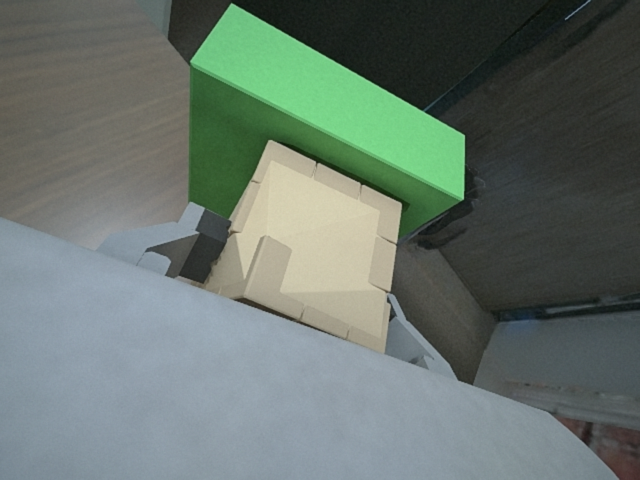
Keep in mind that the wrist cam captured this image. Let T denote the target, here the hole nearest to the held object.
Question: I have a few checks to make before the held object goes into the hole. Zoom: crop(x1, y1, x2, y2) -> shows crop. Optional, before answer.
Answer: crop(140, 0, 500, 360)
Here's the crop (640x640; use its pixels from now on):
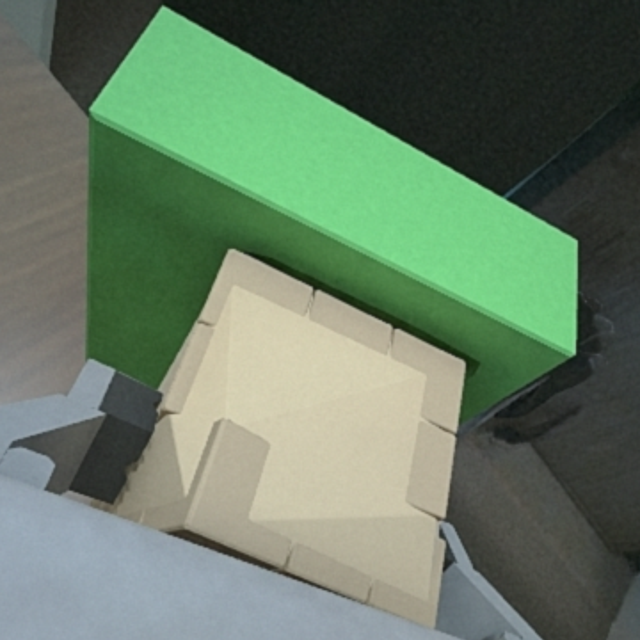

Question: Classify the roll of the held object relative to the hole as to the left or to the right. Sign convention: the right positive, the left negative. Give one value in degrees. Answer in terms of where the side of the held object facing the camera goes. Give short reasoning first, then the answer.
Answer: Across its leading end, its midline runs from (200, 318) to (402, 408)
Matched to the hole, that would run from (200, 320) to (403, 407)
So it's rolled about 1° to the right
Answer: 1

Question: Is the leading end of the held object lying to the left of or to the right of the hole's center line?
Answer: left

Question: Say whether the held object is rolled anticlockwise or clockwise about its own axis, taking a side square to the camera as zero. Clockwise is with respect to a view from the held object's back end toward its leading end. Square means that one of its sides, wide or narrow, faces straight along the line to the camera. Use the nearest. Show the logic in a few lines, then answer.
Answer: Across its leading end, its midline runs from (200, 318) to (402, 408)
Square to the camera, that would run from (198, 333) to (412, 397)
So it's rolled about 13° clockwise
Answer: clockwise

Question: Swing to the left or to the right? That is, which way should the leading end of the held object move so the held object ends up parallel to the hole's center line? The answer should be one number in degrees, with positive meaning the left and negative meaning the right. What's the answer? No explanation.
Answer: 0

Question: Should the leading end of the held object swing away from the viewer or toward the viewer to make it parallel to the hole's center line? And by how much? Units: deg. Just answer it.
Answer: 1 deg away

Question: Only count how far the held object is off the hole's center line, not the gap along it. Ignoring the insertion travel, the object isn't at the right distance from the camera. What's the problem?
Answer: It's too close to the camera.

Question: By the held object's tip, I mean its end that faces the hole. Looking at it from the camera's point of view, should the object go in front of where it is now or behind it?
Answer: behind
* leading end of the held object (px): (306, 366)
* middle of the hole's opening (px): (319, 370)
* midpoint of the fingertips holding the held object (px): (274, 470)
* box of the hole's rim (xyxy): [188, 242, 491, 449]
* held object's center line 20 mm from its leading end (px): (285, 437)
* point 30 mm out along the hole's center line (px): (290, 476)
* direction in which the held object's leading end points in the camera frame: [0.23, -0.86, 0.45]
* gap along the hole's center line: 2.8 mm
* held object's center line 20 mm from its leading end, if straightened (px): (285, 436)
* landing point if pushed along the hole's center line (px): (309, 356)
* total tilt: 1 deg
